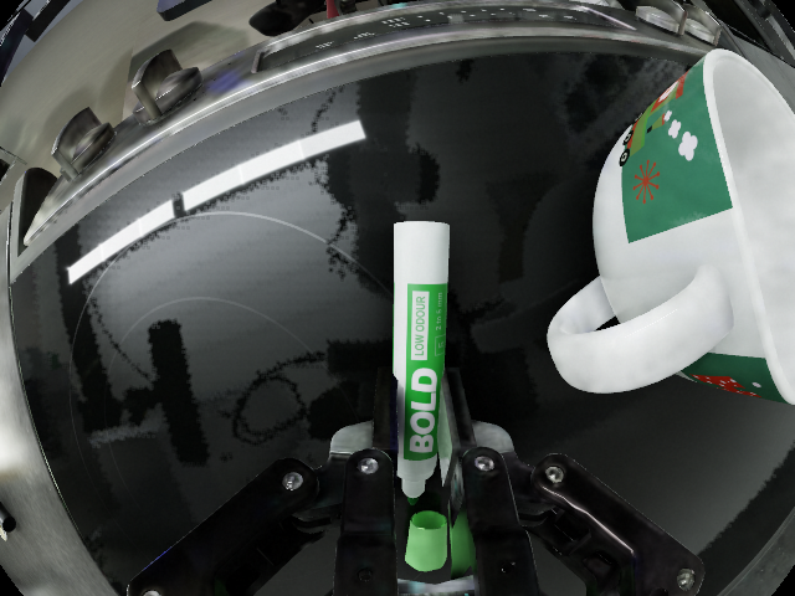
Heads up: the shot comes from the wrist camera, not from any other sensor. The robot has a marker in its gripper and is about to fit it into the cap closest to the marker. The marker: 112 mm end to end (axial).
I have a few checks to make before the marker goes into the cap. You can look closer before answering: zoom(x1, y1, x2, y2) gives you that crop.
zoom(340, 430, 470, 560)
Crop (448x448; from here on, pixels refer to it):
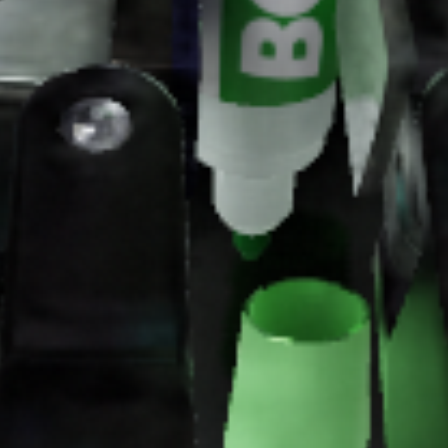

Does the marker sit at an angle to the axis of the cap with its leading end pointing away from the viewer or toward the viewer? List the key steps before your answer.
If it were straight, the marker would be seen about 57° from end-on
It's seen about 48° from end-on
Its tail end leans 57 - 48 = 9° toward the viewer, so its leading end points away from the viewer
Answer: away

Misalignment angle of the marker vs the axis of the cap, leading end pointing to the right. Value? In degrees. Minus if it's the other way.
-1

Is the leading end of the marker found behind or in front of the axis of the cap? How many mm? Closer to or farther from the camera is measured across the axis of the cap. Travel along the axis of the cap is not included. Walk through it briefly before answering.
Leading end at (250, 257), cap at (306, 310)
Gap along the axis ≈ 5.5 mm
Pushed straight in, it lands at (248, 291)
Its miss has a component of 16.8 px away from the viewer
Scale that way ≈ 4.32 px/mm
Offset = 16.8 / 4.32 = 3.9 mm
Answer: behind, 3.9 mm

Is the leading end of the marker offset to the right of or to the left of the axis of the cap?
left

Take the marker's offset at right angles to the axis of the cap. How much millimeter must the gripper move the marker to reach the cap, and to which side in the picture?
7.2 mm to the right

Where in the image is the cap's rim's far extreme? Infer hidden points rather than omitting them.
(307, 280)

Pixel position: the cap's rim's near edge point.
(306, 341)

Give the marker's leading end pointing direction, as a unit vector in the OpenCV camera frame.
[-0.02, 0.99, 0.11]

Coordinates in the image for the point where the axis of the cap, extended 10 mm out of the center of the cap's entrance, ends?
(310, 245)

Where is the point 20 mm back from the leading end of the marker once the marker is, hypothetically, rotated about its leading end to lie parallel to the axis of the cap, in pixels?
(255, 119)
